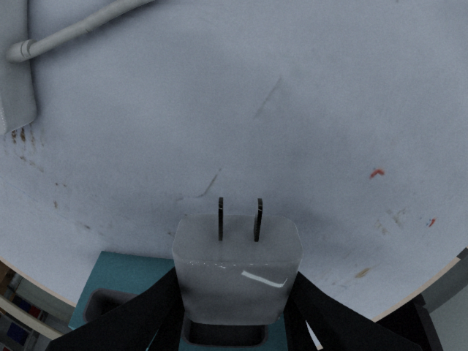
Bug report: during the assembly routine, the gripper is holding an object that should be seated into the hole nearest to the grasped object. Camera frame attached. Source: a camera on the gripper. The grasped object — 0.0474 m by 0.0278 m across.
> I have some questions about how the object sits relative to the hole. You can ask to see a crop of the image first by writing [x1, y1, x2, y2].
[100, 91, 360, 351]
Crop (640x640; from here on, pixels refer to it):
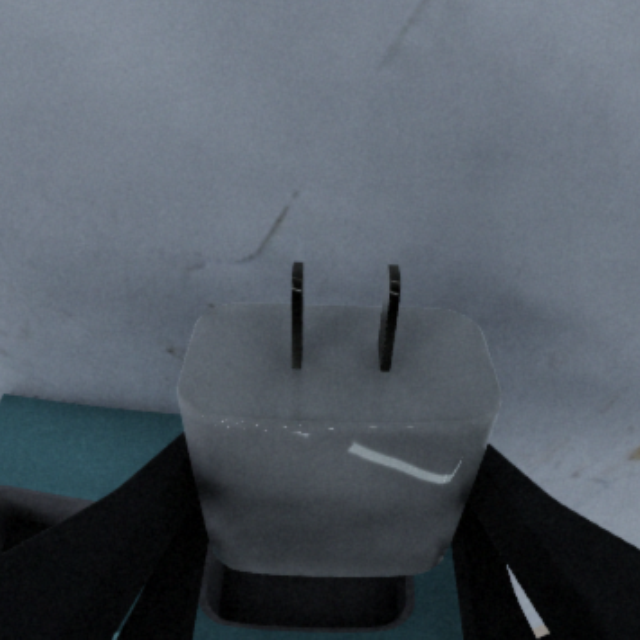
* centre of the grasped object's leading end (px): (329, 523)
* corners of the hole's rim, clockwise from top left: (216, 519), (401, 524), (408, 626), (202, 620)
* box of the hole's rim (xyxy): [202, 519, 408, 626]
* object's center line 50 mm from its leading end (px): (341, 350)
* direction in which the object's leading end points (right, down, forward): [-0.04, 0.88, 0.46]
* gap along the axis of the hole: 30.8 mm
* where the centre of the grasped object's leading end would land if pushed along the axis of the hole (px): (328, 574)
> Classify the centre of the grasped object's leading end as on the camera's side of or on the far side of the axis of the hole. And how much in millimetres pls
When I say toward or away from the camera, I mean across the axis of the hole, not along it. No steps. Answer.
camera's side, 0.3 mm
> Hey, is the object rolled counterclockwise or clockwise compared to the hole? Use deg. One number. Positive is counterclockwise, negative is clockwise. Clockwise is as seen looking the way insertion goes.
1
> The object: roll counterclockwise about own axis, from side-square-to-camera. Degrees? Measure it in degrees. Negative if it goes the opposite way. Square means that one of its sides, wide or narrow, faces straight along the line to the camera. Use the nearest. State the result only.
3
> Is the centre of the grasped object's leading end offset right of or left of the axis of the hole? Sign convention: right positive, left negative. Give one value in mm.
5.4
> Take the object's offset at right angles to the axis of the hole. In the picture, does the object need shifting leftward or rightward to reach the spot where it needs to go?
It needs shifting leftward.
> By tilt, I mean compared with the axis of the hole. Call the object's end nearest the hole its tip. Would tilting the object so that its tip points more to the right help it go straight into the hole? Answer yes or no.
yes
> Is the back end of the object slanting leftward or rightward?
It slants rightward.
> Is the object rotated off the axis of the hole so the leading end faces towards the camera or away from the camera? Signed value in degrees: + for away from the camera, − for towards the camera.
-4
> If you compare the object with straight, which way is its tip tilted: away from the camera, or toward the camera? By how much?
Toward the camera, 4 degrees
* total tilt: 5°
